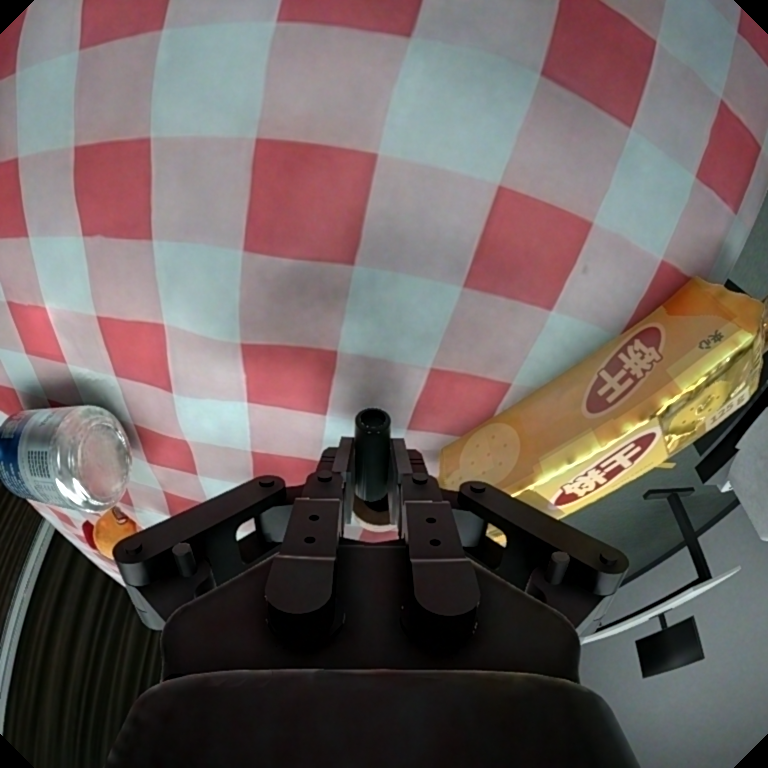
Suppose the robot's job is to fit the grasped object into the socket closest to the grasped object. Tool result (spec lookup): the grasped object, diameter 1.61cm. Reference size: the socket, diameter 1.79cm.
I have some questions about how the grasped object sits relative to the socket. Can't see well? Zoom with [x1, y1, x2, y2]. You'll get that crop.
[320, 390, 460, 530]
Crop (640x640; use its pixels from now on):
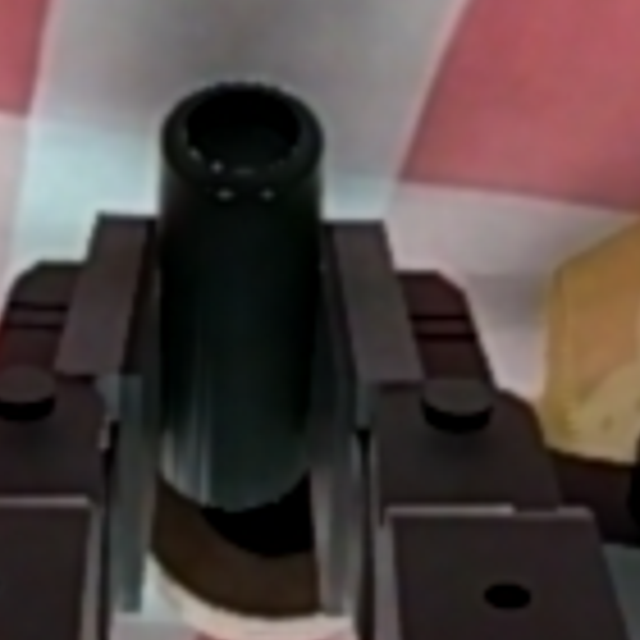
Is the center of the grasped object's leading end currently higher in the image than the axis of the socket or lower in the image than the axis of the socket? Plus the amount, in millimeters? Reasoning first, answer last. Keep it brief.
Leading end at [233, 445], socket at [275, 478]
Gap along the axis ≈ 15.2 mm
Pushed straight in, it lands at [232, 483]
Its miss has a component of 5.9 px down in the image
Scale that way ≈ 8.65 px/mm
Offset = 5.9 / 8.65 = 0.7 mm
Final answer: 0.7 mm lower
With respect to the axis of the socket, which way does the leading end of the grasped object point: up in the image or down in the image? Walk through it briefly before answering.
Leading end at [233, 445]
30 mm back along its center line: [239, 243]
If it were straight, that would be at [237, 348]
The difference has a component of 113.0 px up in the image
At about 10.73 px/mm, that's 113.0 / 10.73 = 10.5 mm
Its tail end leans asin(10.5 / 30) = 20° that way, so its leading end points down in the image
Final answer: down
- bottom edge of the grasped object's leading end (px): [233, 510]
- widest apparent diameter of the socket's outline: 163 px
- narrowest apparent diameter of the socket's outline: 154 px
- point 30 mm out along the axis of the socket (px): [286, 396]
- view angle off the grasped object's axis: 37°
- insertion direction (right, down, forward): [-0.04, 0.54, 0.84]
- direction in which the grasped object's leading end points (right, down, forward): [-0.04, 0.80, 0.60]
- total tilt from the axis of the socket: 21°
